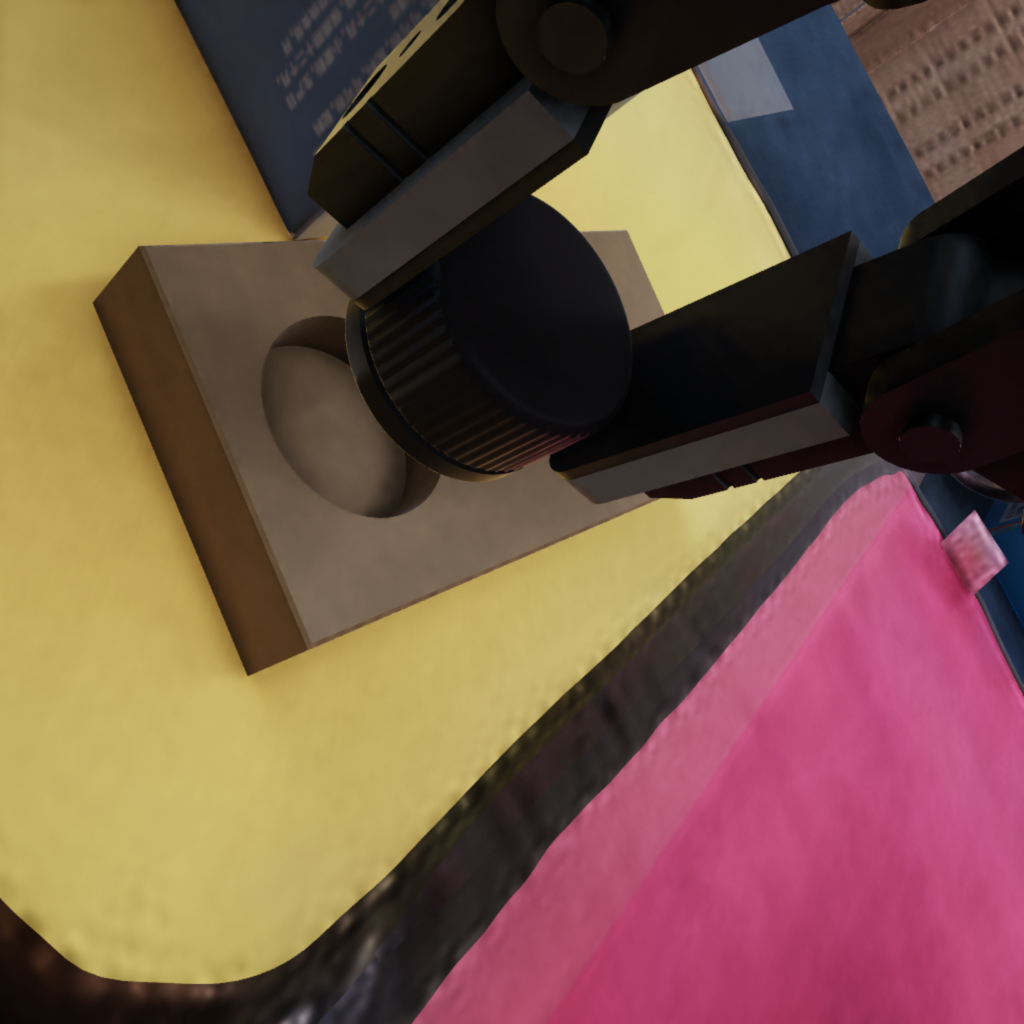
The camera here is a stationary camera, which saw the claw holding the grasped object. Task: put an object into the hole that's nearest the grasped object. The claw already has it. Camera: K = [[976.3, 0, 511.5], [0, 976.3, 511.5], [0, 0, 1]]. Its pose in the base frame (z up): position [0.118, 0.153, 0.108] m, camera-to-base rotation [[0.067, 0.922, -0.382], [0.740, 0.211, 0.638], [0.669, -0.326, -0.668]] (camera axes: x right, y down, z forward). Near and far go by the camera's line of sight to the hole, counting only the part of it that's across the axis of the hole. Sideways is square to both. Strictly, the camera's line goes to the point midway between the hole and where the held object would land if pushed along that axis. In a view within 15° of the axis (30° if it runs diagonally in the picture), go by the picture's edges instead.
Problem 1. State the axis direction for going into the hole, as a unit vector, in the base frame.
[0.00, 0.00, -1.00]

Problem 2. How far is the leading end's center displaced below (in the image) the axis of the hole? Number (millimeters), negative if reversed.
+1.4

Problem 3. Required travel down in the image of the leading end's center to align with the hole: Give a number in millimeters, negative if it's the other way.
-1.4

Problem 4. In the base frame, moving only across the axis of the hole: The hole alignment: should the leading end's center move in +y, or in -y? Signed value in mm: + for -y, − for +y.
-6.2

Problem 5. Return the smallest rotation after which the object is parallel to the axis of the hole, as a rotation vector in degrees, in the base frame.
[-1, -3, 0]

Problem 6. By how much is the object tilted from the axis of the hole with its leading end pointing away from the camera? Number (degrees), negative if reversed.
+3

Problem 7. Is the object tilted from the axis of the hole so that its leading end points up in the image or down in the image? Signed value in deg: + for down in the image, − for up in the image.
-1

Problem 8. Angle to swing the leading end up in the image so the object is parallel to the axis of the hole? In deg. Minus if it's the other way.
-1

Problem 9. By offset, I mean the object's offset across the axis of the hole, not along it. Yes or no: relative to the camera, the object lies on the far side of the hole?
No
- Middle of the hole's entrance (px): (359, 414)
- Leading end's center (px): (450, 365)
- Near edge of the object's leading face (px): (372, 418)
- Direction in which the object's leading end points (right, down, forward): [-0.65, 0.28, 0.70]
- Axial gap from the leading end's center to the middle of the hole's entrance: 28.7 mm
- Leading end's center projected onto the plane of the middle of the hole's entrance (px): (322, 451)
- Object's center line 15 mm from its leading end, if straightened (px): (534, 307)
